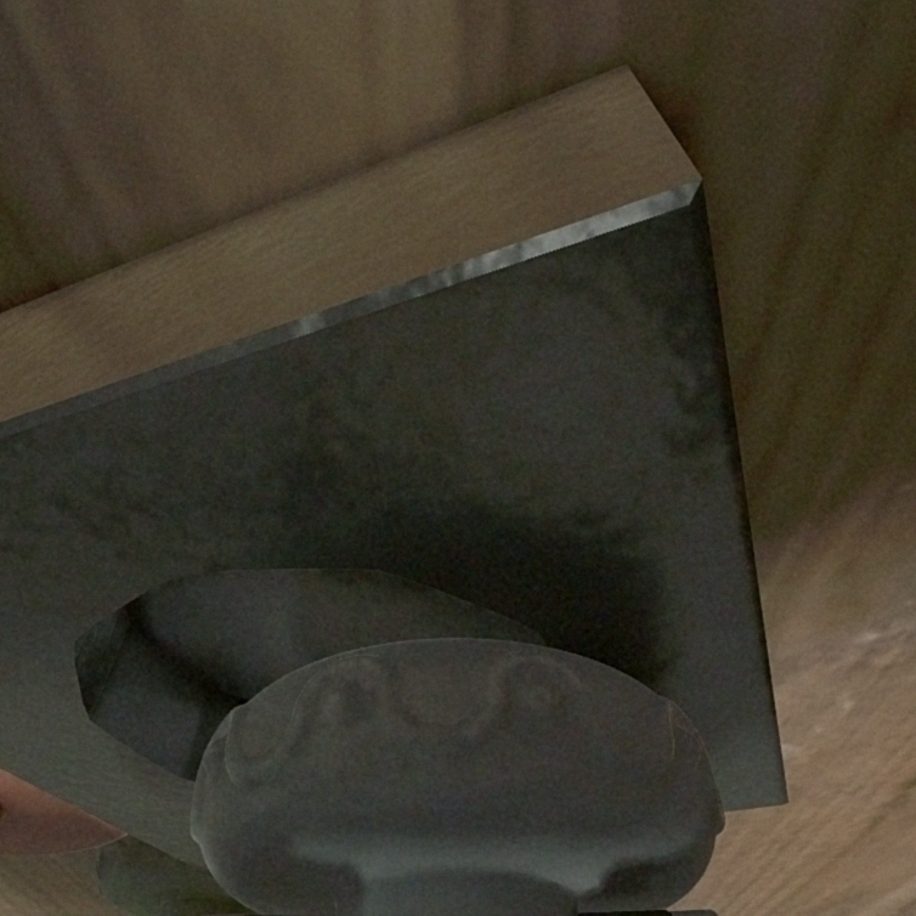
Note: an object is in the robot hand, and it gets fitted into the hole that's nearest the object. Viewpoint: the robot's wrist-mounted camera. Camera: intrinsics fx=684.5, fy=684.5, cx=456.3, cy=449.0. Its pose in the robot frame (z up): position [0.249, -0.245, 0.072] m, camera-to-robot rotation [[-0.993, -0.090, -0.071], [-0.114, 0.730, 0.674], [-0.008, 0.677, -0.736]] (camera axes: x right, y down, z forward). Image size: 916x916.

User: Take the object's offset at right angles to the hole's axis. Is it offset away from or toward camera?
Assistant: Toward
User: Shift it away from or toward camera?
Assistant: Away
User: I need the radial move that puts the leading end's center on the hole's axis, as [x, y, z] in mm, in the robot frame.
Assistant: [16.8, 2.3, 0.0]
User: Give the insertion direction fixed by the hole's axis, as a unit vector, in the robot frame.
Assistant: [0.00, 0.00, -1.00]
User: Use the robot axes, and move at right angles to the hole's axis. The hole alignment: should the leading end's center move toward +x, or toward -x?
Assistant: +x
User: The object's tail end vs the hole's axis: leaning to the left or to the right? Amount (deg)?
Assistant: 0 degrees
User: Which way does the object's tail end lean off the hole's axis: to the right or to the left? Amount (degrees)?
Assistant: 0 degrees
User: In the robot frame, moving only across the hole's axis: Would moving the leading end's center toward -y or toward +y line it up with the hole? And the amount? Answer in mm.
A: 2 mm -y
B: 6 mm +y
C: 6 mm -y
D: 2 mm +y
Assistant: D
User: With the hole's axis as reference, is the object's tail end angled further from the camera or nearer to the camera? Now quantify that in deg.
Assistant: 0 degrees
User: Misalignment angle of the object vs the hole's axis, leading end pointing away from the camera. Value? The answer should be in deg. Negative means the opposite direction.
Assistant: 0
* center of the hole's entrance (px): (331, 716)
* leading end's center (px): (457, 743)
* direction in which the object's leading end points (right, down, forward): [0.00, -0.68, 0.73]
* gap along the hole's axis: 4 mm
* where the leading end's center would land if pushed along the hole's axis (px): (457, 716)
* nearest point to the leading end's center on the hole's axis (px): (327, 743)
